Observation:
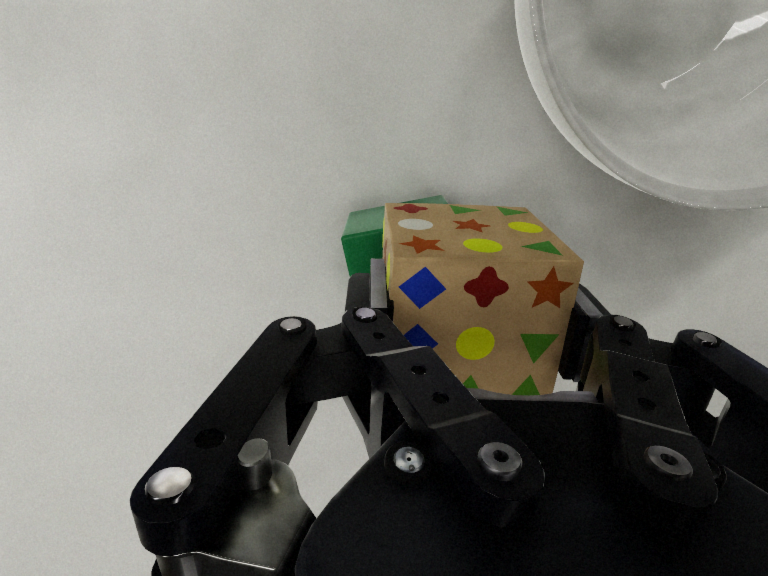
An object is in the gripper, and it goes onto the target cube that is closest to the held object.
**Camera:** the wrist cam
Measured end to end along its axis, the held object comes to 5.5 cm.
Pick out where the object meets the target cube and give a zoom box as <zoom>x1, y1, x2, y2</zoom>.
<zoom>200, 10, 610, 420</zoom>
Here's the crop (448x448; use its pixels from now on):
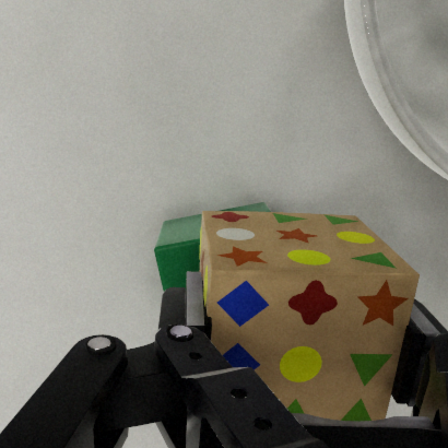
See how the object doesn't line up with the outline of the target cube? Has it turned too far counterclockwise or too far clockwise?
clockwise
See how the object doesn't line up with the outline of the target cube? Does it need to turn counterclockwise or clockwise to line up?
counterclockwise
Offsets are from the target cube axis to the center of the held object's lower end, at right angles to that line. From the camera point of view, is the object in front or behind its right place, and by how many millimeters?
In front, 4.6 mm
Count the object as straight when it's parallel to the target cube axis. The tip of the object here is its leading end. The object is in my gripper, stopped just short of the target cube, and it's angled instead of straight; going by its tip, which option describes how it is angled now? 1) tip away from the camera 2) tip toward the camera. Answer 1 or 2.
2
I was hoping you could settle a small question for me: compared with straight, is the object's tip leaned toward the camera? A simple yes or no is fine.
Yes
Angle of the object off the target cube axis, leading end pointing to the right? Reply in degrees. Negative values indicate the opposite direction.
0
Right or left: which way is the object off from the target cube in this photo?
It's off to the right.
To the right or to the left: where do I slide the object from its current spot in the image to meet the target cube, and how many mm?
To the left, 17.4 mm
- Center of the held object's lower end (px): (271, 282)
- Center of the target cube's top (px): (227, 296)
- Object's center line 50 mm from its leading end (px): (298, 354)
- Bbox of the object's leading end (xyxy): [196, 208, 356, 346]
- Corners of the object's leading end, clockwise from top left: (202, 208), (356, 213), (332, 346), (196, 343)
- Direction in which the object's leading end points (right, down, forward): [-0.02, -0.44, 0.90]
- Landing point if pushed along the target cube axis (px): (268, 273)
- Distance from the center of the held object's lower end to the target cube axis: 18.0 mm
